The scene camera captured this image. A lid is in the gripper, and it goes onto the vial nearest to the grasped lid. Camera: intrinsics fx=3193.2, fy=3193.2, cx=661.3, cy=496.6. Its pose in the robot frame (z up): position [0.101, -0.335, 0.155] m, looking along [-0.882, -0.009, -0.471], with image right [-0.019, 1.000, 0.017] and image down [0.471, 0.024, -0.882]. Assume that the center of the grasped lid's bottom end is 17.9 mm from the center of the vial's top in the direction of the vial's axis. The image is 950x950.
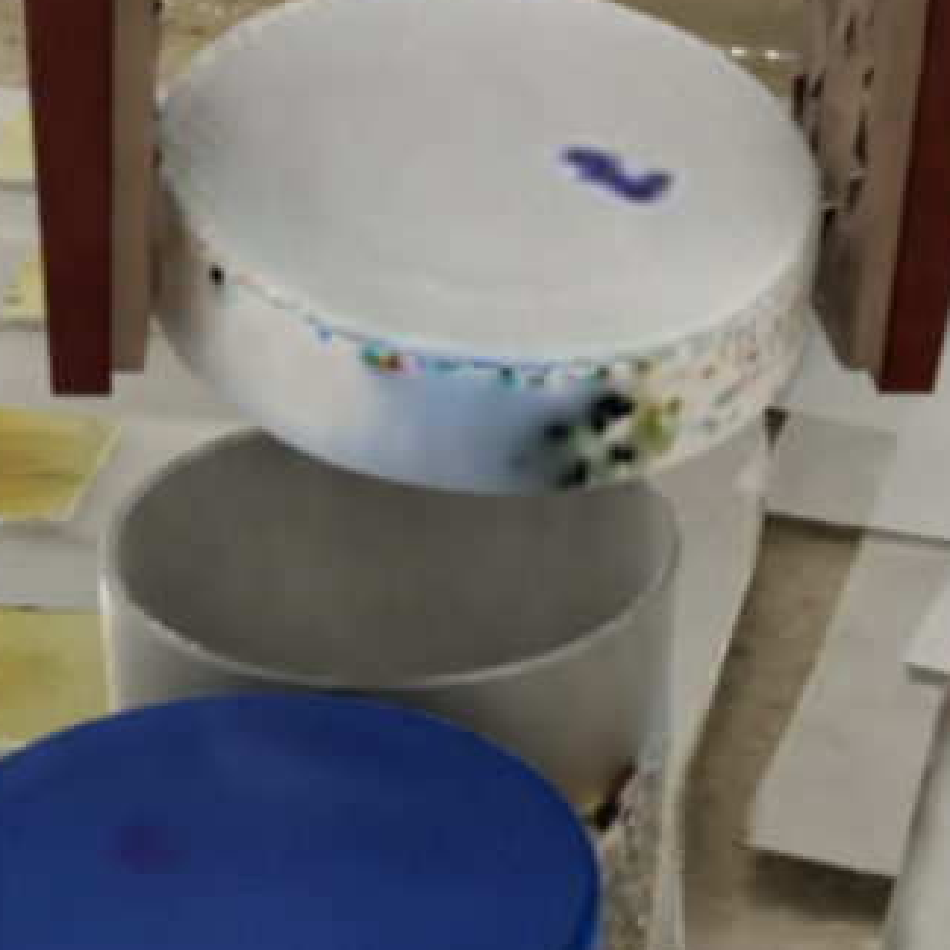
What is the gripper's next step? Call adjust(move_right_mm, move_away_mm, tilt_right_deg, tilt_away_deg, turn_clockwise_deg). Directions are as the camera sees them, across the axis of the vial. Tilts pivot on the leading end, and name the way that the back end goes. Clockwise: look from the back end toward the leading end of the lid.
adjust(-6.0, -1.3, -5, 13, 0)
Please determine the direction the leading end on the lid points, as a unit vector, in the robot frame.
[-0.22, -0.11, -0.97]
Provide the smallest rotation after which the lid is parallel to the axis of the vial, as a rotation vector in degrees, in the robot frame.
[6, -13, 0]
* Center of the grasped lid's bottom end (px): (477, 279)
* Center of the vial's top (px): (391, 533)
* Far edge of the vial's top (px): (392, 403)
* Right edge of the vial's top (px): (682, 527)
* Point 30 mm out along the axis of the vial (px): (380, 112)
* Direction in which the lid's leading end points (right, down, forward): [-0.12, 0.75, 0.65]
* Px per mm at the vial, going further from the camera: 7.2
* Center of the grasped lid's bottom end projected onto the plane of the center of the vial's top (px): (480, 521)
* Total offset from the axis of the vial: 6.1 mm
